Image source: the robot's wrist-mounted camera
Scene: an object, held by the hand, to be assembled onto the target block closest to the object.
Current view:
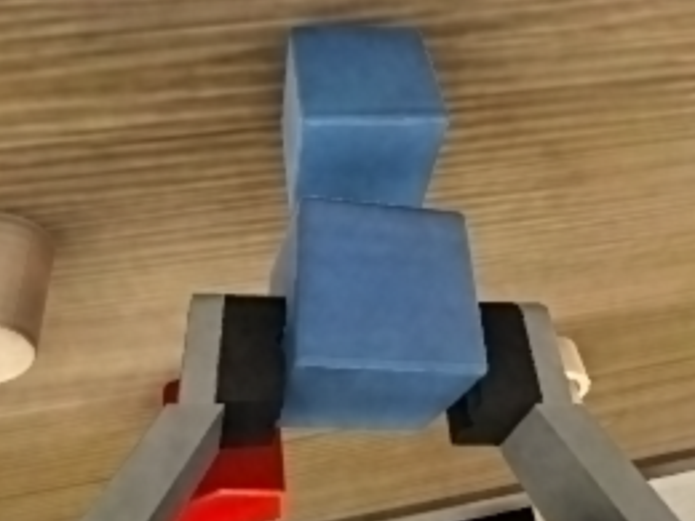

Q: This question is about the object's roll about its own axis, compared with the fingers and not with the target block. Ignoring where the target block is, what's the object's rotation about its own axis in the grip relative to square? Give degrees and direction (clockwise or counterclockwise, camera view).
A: 5.5° clockwise
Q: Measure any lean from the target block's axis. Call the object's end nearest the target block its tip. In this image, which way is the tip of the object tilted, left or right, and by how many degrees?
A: Right, 7.2 degrees
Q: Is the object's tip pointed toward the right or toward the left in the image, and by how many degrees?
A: Toward the right, 7.2°
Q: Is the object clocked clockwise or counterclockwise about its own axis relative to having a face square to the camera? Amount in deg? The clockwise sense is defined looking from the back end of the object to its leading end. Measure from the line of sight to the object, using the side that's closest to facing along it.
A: clockwise, 17.7°
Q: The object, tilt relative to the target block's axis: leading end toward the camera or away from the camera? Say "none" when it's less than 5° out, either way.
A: none
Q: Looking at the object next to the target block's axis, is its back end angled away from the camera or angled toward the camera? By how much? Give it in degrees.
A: away, 3.9°
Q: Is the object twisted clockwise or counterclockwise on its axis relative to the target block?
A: clockwise
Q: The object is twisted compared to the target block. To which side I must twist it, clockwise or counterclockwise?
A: Counterclockwise
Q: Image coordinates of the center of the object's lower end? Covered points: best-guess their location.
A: (363, 241)
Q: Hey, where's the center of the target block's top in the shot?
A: (367, 172)
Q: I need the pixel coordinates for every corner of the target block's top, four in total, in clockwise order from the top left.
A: (302, 122), (452, 118), (422, 214), (290, 221)
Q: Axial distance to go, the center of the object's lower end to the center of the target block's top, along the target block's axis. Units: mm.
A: 15.2 mm
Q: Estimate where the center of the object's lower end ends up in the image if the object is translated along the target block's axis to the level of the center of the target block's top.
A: (350, 175)
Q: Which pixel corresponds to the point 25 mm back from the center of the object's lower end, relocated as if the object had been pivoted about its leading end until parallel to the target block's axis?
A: (389, 376)
